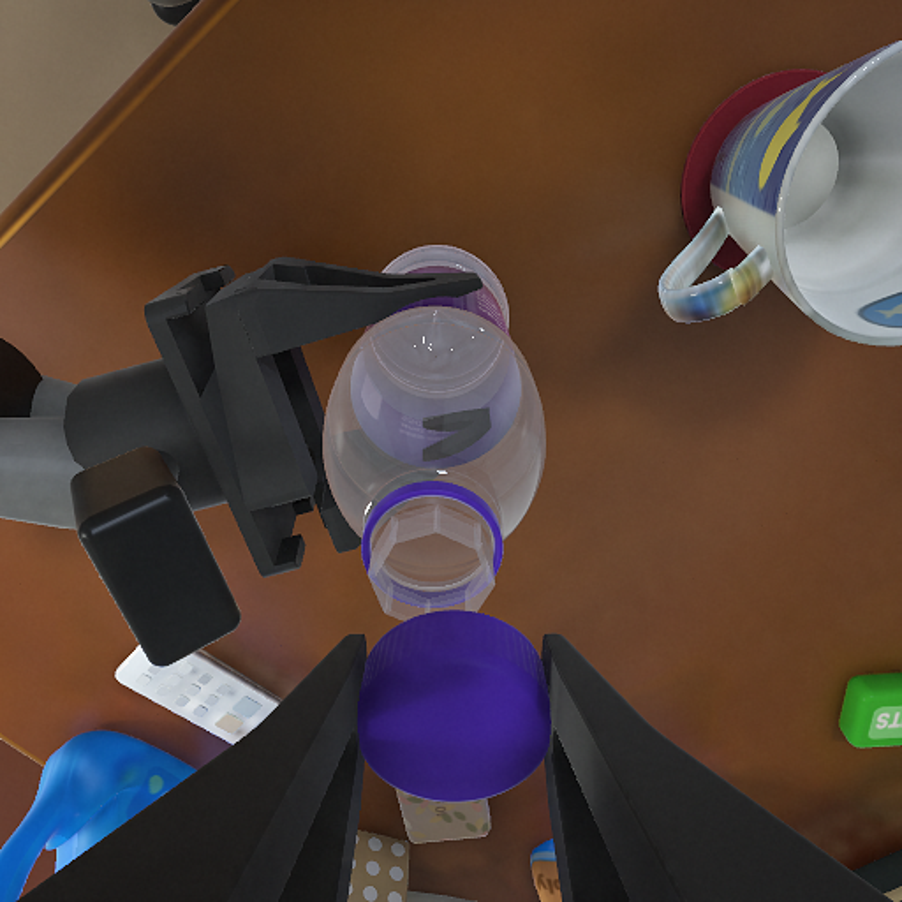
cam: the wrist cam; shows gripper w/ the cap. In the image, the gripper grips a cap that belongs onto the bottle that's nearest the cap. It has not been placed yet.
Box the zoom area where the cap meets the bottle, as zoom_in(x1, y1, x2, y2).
zoom_in(250, 470, 580, 800)
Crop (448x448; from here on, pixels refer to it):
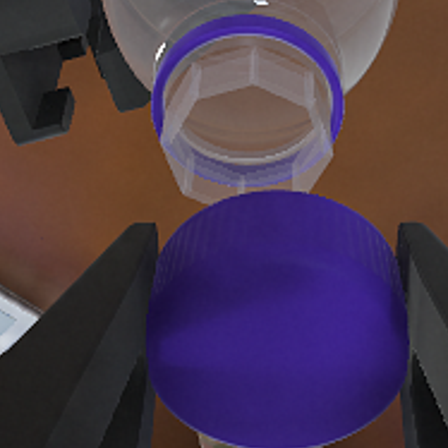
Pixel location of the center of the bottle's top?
(247, 150)
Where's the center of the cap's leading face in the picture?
(277, 288)
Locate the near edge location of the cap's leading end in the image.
(278, 188)
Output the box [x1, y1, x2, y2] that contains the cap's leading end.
[153, 189, 400, 376]
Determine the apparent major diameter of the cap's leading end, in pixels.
246 px
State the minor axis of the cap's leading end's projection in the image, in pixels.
188 px
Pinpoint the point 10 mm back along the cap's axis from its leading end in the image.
(277, 354)
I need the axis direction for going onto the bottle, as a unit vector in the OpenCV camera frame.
[-0.01, -0.44, 0.90]
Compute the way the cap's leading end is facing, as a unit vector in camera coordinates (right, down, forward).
[0.00, -0.42, 0.91]
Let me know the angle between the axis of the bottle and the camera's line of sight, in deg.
37°
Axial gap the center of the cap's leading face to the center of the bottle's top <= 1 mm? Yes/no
no
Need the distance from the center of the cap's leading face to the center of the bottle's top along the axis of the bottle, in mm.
23.5 mm
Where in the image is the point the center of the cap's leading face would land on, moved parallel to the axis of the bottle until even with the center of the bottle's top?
(274, 165)
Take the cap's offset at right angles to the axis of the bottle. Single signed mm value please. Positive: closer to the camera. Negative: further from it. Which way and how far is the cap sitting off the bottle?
-2.8
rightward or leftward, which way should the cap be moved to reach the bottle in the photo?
leftward
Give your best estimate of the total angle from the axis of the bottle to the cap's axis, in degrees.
1°
